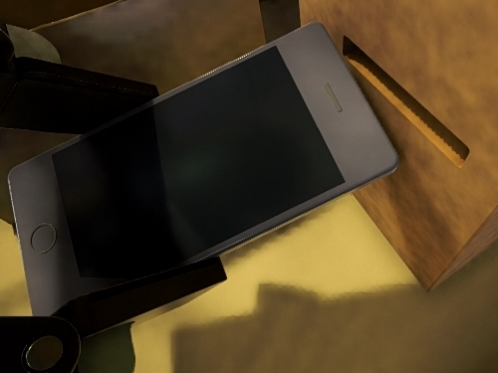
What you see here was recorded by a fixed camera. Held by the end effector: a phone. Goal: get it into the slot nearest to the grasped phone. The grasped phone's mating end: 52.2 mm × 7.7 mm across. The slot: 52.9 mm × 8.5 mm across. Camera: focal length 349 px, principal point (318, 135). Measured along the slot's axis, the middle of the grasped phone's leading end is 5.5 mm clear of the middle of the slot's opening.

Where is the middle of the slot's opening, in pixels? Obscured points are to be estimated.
(395, 93)
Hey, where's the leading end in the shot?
(359, 89)
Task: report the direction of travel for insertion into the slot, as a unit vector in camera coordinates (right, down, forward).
[0.85, -0.42, 0.30]
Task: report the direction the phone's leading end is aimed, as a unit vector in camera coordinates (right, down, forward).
[0.90, -0.44, 0.00]
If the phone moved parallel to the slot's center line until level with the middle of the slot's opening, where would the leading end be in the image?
(374, 83)
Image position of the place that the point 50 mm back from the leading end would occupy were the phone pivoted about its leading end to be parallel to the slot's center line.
(198, 165)
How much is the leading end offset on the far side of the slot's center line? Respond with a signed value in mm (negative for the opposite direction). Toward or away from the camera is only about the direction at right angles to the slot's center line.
7.8
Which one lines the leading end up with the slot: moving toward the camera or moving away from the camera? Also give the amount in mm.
toward, 7.8 mm
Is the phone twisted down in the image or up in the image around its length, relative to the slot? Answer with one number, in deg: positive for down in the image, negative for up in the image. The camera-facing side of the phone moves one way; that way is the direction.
17
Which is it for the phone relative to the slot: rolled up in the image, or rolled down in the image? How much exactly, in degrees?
down, 17°
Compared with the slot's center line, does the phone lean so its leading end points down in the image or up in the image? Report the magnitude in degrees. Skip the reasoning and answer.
up, 1°
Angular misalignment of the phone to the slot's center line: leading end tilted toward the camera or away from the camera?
toward
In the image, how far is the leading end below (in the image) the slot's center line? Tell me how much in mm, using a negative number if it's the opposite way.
-5.4
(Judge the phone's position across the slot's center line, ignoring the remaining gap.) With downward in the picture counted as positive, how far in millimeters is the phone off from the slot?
-5.4 mm
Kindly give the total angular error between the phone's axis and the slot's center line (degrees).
18°
